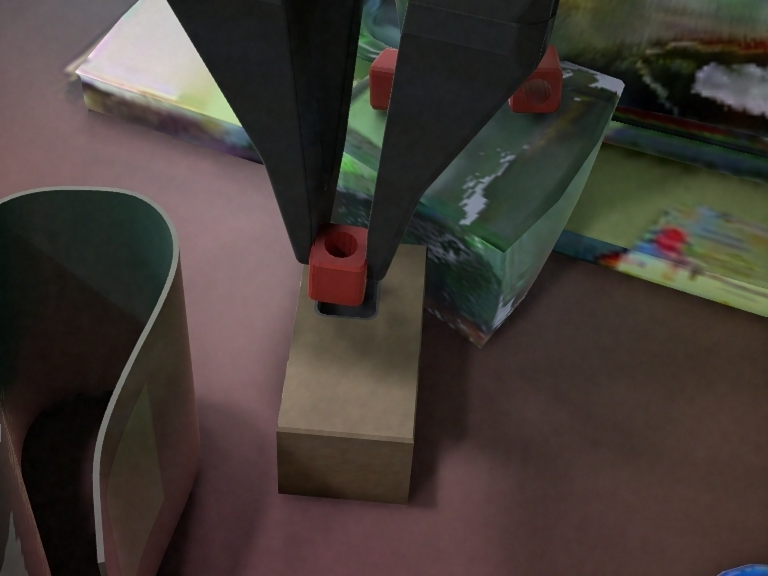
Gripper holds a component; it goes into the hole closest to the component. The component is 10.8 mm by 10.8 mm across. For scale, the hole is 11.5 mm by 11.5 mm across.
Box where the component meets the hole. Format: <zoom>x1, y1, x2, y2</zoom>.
<zoom>290, 230, 430, 370</zoom>
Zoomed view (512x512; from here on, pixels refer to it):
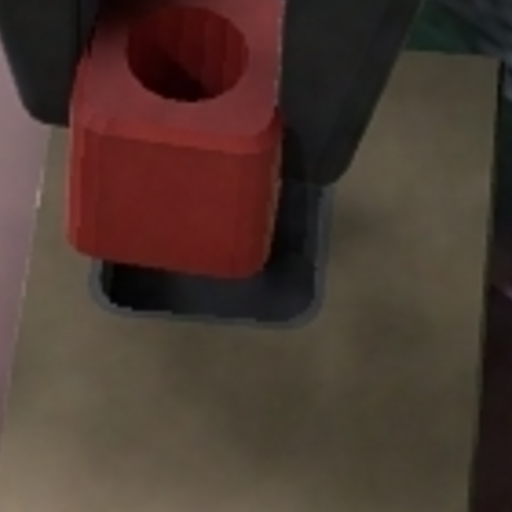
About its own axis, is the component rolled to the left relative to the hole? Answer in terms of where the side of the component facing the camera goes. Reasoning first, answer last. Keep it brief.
Across its bottom, its midline runs from (75, 181) to (276, 210)
Matched to the hole, that would run from (74, 184) to (276, 206)
So it's rolled about 2° to the left
Final answer: yes
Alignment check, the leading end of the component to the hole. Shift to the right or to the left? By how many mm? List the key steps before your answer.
Bottom at (175, 195), hole at (213, 235)
Gap along the axis ≈ 4.8 mm
Pushed straight in, it lands at (174, 255)
Its miss has a component of 38.0 px to the left
Scale that way ≈ 18.51 px/mm
Offset = 38.0 / 18.51 = 2.1 mm
Final answer: right, 2.1 mm
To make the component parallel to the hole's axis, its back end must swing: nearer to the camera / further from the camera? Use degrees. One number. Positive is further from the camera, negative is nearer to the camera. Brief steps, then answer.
If it were straight, the component would be seen about 42° from end-on
It's seen about 37° from end-on
Its back end leans 42 - 37 = 5° nearer to the camera, so its bottom points further from the camera
Final answer: 5
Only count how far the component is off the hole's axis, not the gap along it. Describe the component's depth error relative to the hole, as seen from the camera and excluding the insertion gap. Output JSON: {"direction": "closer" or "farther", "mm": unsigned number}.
{"direction": "closer", "mm": 1.6}
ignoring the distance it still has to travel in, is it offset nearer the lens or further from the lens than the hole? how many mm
nearer the lens, 1.6 mm
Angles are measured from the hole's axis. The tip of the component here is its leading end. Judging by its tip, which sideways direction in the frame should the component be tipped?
Right
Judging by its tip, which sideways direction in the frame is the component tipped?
Left
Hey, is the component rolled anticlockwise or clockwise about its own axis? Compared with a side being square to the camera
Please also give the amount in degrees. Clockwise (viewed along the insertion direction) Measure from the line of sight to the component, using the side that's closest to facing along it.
clockwise, 5°
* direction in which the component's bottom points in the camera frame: [-0.08, 0.60, 0.79]
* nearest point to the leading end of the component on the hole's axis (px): (215, 175)
